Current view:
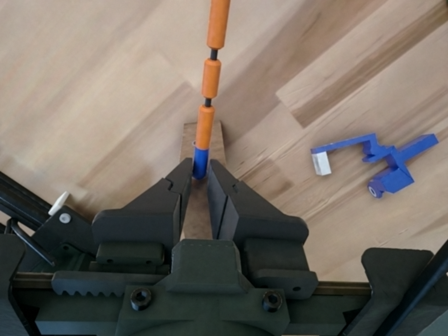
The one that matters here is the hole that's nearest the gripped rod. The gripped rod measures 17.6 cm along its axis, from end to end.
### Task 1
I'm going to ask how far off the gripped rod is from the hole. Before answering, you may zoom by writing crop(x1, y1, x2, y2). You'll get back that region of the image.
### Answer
crop(150, 120, 250, 220)
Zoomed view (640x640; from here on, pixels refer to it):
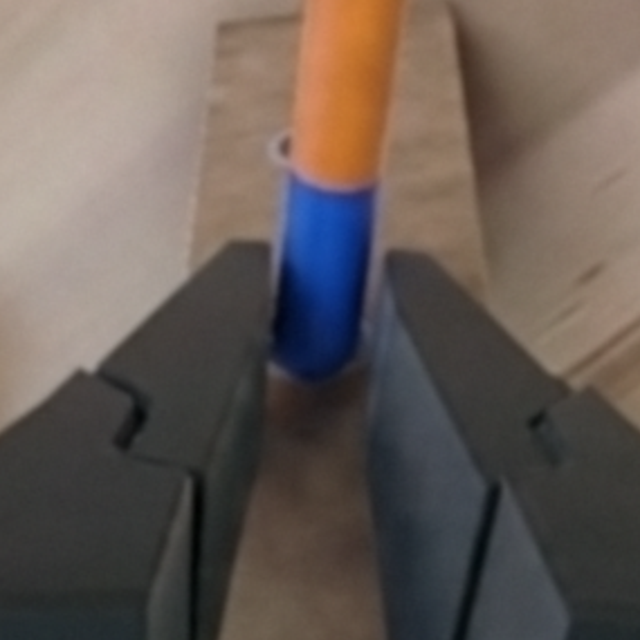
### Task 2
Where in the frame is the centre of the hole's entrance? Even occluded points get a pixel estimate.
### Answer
x=317, y=345
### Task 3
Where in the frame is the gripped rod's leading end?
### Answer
x=310, y=373
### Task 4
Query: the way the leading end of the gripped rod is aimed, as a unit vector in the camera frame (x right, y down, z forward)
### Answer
[-0.14, 0.78, 0.61]
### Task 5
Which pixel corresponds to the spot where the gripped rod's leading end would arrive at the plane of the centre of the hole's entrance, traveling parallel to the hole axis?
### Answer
x=312, y=384
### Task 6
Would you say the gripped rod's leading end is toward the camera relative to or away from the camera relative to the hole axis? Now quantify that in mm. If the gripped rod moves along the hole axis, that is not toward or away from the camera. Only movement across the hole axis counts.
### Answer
toward, 7 mm
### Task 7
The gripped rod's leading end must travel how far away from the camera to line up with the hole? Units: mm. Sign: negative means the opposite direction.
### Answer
7
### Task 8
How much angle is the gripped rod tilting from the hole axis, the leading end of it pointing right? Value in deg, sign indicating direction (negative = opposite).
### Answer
-12
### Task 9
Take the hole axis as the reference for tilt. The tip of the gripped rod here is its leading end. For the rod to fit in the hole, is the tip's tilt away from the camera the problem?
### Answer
Yes
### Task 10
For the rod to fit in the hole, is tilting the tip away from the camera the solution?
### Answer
No
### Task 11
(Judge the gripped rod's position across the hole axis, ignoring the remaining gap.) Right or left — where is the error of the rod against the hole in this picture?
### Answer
Left
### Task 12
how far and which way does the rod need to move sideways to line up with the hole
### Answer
1 mm right
